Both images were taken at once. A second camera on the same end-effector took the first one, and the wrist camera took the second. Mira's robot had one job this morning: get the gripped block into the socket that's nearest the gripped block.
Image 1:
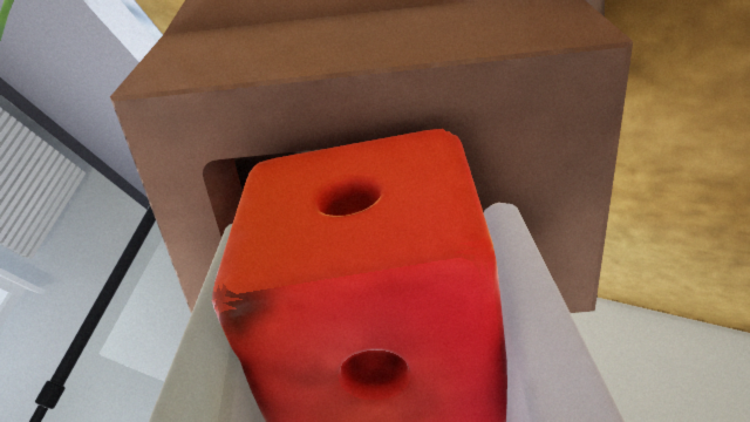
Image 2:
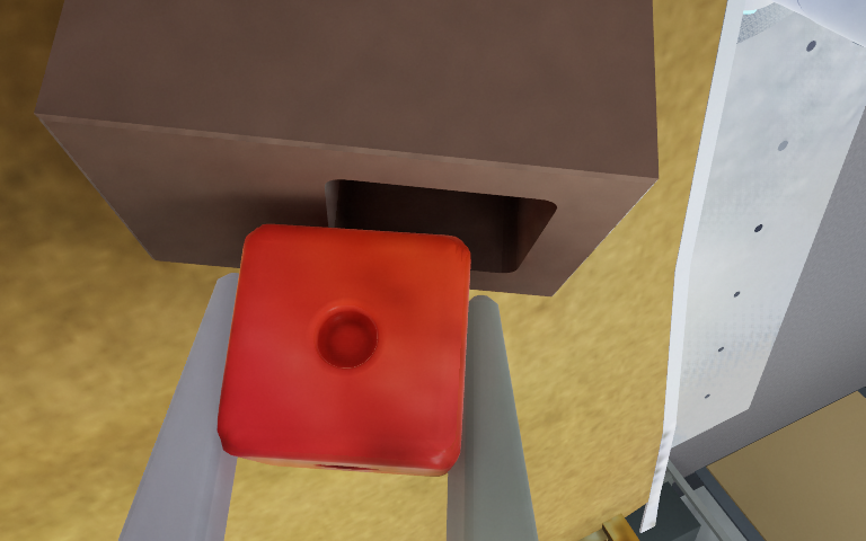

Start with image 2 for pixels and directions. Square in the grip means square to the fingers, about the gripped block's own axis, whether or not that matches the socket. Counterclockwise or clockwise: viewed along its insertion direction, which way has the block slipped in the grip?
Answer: It has slipped counterclockwise in the grip.
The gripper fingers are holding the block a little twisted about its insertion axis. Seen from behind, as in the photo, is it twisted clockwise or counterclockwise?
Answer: Counterclockwise
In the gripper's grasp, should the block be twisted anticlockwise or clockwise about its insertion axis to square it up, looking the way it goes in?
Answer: Clockwise
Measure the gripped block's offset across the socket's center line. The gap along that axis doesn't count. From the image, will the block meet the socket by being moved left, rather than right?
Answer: No
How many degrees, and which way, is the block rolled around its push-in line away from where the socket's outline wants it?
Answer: 5° counterclockwise.
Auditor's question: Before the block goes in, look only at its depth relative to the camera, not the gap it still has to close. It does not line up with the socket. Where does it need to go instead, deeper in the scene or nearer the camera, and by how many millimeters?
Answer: Nearer the camera, 3.9 mm
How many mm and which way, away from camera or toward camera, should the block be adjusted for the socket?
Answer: 3.9 mm toward the camera.
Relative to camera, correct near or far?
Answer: Near
